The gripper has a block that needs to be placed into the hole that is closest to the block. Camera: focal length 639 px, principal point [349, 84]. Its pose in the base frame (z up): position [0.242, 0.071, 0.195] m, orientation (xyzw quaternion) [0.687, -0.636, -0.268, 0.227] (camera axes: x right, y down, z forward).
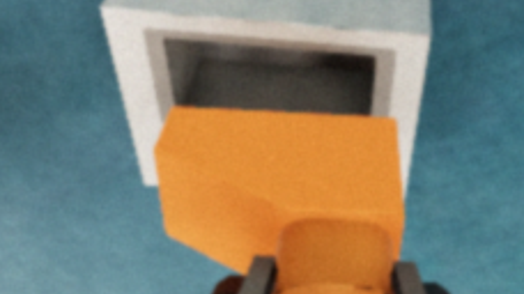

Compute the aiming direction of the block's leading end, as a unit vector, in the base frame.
[-0.12, 0.06, -0.99]

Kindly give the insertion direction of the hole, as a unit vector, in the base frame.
[0.00, 0.00, -1.00]

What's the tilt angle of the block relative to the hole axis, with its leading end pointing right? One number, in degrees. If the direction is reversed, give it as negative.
-2

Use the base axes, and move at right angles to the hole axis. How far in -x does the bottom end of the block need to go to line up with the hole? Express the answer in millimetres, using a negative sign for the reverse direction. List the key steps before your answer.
Move right ≈ -8.6 mm, along [-0.19, -0.98, 0.00]
Move away from the camera ≈ 1.1 mm, along [-0.98, 0.19, 0.00]
x: -8.6 × -0.19 + 1.1 × -0.98 = 0.6 mm
Answer: -0.6

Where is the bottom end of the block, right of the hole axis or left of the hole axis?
Right

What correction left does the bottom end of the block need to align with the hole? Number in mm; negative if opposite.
8.6

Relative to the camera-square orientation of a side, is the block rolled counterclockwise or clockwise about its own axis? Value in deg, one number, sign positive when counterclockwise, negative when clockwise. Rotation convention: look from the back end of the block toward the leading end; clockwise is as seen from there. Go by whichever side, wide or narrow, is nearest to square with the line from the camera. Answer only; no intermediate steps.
6

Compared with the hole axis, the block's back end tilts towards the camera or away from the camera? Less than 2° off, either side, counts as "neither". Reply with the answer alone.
Towards

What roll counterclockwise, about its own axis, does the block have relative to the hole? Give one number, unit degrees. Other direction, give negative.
0
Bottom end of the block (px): [284, 155]
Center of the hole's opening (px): [271, 89]
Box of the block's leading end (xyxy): [169, 105, 397, 200]
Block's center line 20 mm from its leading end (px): [277, 203]
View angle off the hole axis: 43°
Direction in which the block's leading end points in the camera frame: [0.01, -0.56, 0.83]
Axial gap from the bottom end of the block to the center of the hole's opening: 27.9 mm
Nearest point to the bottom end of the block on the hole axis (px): [254, 151]
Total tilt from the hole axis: 8°
